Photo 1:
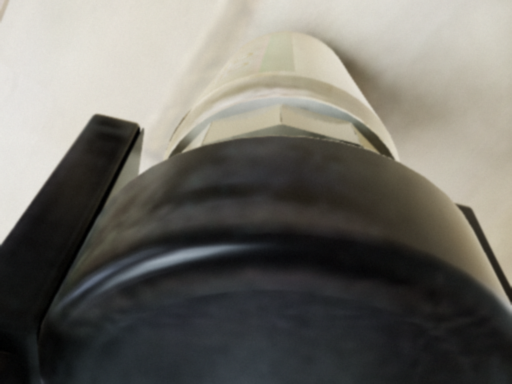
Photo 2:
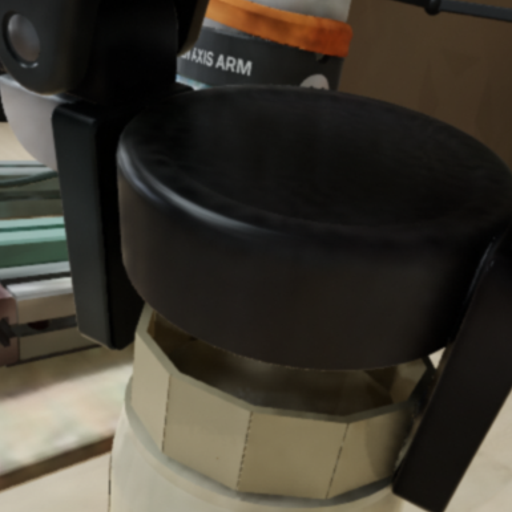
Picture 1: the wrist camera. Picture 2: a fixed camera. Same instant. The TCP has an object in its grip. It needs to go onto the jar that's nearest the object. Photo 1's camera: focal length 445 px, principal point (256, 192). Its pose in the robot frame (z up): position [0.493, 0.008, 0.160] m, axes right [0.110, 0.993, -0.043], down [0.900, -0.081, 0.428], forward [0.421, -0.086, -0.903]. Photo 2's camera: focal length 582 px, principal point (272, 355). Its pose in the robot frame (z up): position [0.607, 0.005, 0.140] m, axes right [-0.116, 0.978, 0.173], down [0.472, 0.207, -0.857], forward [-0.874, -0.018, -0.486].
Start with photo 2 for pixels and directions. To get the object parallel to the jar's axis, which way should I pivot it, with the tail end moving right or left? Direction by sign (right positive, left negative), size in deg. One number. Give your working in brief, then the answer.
Leading end at (304, 255)
10 mm back along its center line: (316, 186)
If it were straight, that would be at (319, 182)
The difference has a component of 1.9 px left
At about 7.8 px/mm, that's 1.9 / 7.8 = 0.2 mm
Its tail end leans asin(0.2 / 10) = 1° that way, so its leading end points right
Final answer: +1
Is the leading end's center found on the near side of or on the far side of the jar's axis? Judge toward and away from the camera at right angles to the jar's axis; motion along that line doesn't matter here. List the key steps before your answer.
Photo 2: leading end at (304, 255), jar at (287, 332)
Photo 1: leading end at (277, 296), jar at (278, 261)
Let g be the gap along the axis, d the offset away from photo 2's camera, and s the offset to the right in photo 2
s ≈ 0.1 mm
In photo 2 it looks 11.0 mm out along the axis: 0.89 g + 0.45 d = 11.0
In photo 1 it looks 4.6 mm out along the axis: 0.56 g - 0.82 d - 0.07 s = 4.6
Solving: g = 11.3 mm, d = 2.1 mm
Final answer: far side
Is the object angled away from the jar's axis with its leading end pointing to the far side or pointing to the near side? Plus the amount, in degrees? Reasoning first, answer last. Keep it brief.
Leading end at (304, 255)
10 mm back along its center line: (316, 186)
If it were straight, that would be at (319, 182)
The difference has a component of 3.3 px to the near side
At about 1.71 px/mm, that's 3.3 / 1.71 = 1.9 mm
Its tail end leans asin(1.9 / 10) = 11° that way, so its leading end points to the far side
Final answer: 11° to the far side
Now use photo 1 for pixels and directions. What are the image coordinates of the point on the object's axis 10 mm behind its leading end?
(277, 367)
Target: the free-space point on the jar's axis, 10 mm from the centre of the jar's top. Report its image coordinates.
(278, 303)
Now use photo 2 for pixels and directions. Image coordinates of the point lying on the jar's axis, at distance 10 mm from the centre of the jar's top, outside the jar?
(301, 268)
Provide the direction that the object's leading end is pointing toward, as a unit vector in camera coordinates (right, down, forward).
[-0.12, 0.76, 0.64]
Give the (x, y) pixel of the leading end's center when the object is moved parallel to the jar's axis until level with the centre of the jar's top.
(289, 326)
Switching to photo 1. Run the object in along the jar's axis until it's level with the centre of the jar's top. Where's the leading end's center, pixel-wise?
(277, 249)
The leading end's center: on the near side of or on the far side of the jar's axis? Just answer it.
near side
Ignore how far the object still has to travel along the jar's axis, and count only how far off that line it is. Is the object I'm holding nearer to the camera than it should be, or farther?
It's nearer than it should be.
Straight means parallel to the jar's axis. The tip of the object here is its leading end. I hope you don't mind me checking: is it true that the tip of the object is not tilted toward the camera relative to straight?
No
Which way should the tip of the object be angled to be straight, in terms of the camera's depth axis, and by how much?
Away from the camera, 11°
